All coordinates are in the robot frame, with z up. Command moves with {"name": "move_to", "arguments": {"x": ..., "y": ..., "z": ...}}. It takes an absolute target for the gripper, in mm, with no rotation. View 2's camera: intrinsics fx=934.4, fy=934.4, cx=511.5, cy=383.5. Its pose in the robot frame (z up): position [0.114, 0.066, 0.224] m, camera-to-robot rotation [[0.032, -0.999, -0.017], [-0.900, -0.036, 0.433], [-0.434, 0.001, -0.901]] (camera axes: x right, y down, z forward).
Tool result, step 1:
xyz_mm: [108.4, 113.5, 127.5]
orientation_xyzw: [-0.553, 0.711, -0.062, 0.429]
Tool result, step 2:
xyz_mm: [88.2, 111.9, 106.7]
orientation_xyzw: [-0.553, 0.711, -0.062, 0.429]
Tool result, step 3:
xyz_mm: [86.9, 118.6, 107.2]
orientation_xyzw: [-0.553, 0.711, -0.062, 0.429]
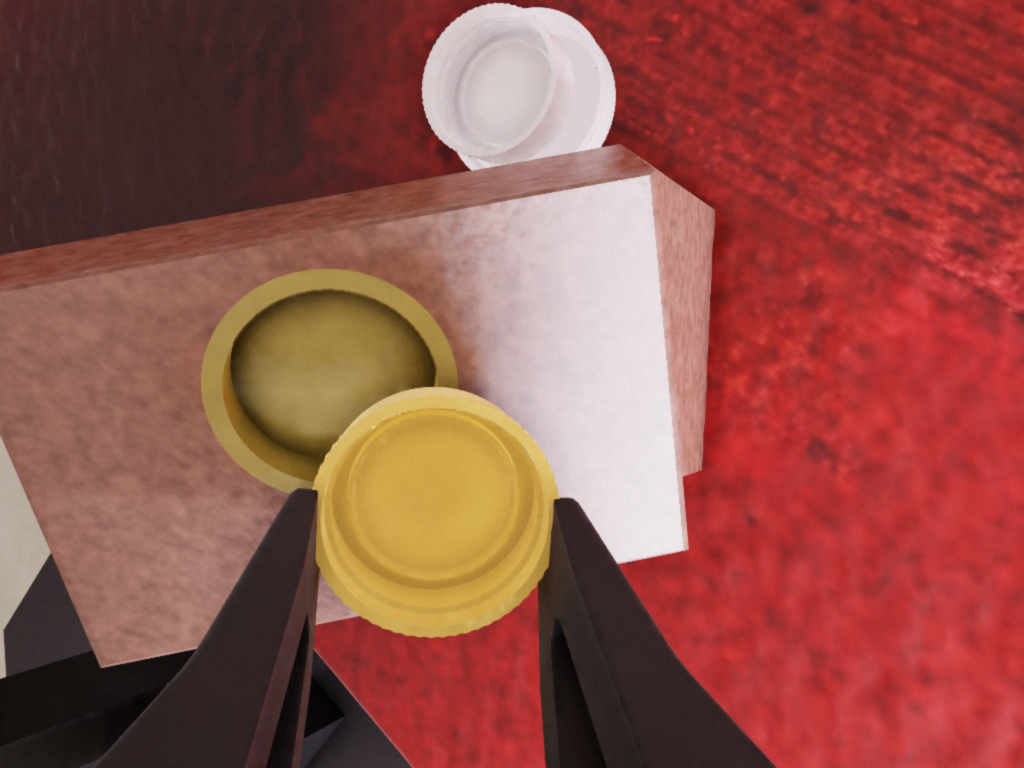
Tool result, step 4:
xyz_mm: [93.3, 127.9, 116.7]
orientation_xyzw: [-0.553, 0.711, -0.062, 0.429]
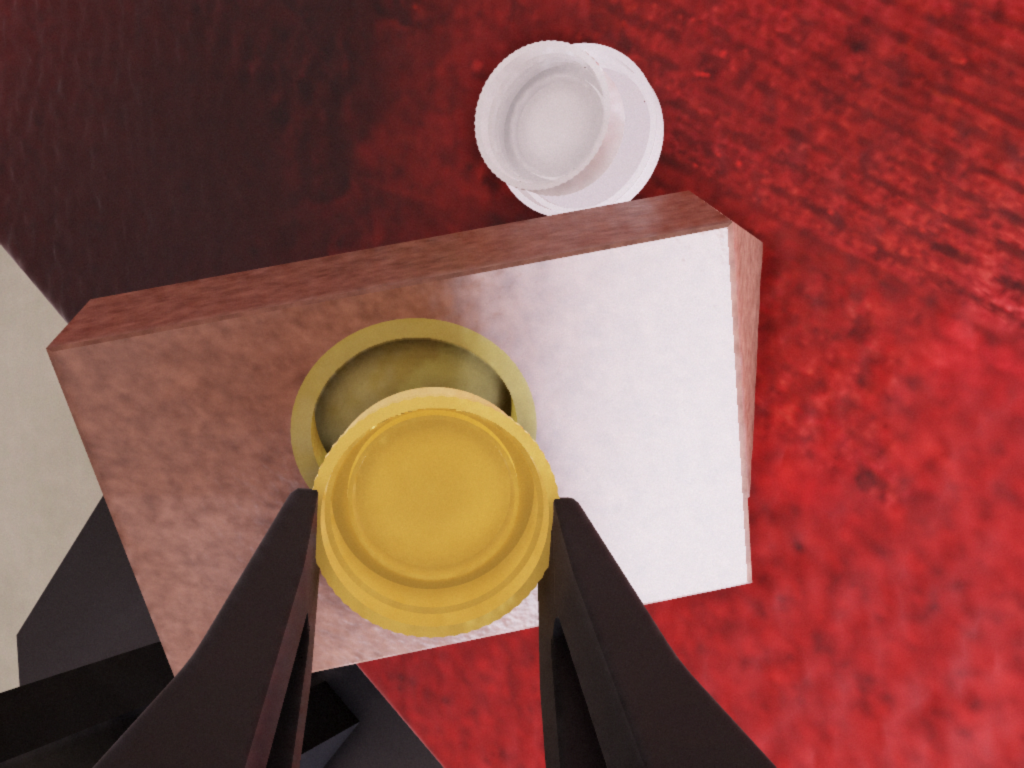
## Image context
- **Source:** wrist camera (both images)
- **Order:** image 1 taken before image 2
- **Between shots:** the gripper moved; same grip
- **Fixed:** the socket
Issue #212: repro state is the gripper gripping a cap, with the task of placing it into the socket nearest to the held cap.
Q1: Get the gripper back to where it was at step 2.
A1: {"name": "move_to", "arguments": {"x": 88.2, "y": 111.9, "z": 106.7}}
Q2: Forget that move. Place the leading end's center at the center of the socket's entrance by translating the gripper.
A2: {"name": "move_to", "arguments": {"x": 99.9, "y": 139.0, "z": 103.8}}
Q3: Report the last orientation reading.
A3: [-0.553, 0.711, -0.062, 0.429]
